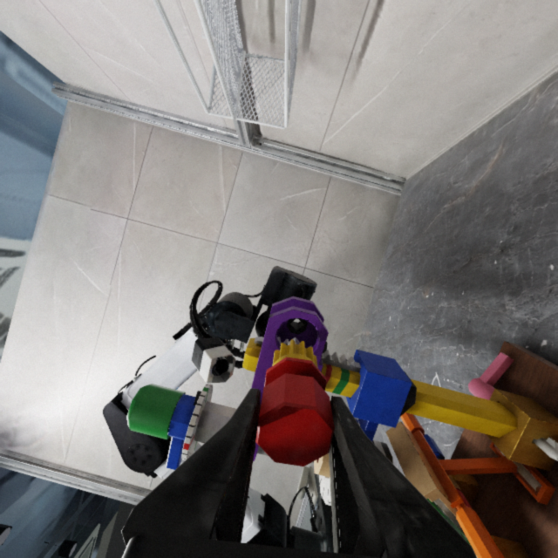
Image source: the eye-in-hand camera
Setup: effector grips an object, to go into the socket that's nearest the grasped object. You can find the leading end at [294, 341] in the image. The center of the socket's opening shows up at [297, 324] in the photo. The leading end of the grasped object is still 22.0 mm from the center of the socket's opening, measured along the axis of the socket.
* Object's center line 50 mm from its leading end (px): [294, 386]
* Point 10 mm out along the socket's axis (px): [297, 329]
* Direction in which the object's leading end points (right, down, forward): [0.05, -0.28, 0.96]
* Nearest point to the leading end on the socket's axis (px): [297, 335]
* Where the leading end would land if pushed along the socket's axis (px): [294, 329]
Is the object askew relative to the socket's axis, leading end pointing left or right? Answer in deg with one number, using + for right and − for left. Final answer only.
0
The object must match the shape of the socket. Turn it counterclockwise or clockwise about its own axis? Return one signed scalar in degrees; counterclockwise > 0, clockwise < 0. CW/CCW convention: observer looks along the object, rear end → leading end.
7
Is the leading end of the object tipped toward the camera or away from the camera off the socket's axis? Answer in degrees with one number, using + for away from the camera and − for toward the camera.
-6
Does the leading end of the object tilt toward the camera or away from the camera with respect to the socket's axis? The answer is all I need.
Toward
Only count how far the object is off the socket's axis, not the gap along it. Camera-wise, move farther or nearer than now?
Nearer
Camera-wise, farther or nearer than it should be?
Farther
